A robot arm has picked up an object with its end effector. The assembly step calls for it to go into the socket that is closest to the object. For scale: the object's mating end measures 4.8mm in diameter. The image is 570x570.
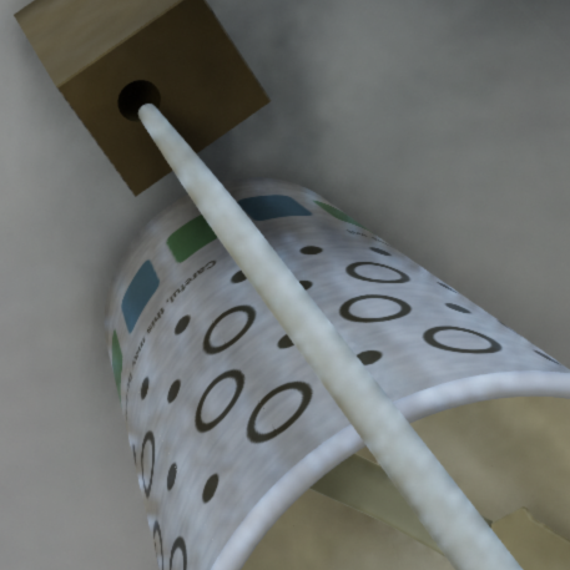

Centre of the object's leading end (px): (147, 112)
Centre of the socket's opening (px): (139, 100)
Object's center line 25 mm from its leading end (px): (188, 167)
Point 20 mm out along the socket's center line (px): (169, 143)
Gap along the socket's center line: 2.2 mm
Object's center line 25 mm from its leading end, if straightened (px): (187, 167)
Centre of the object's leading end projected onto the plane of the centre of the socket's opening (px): (143, 107)
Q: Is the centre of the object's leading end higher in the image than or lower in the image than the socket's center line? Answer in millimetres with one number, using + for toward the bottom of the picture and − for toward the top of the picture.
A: 1.3
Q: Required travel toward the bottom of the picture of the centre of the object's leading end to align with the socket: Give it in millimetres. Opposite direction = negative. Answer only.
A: -1.3
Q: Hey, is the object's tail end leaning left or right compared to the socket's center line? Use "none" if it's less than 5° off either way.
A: none
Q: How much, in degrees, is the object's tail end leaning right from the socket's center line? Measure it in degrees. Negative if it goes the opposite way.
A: 0.4
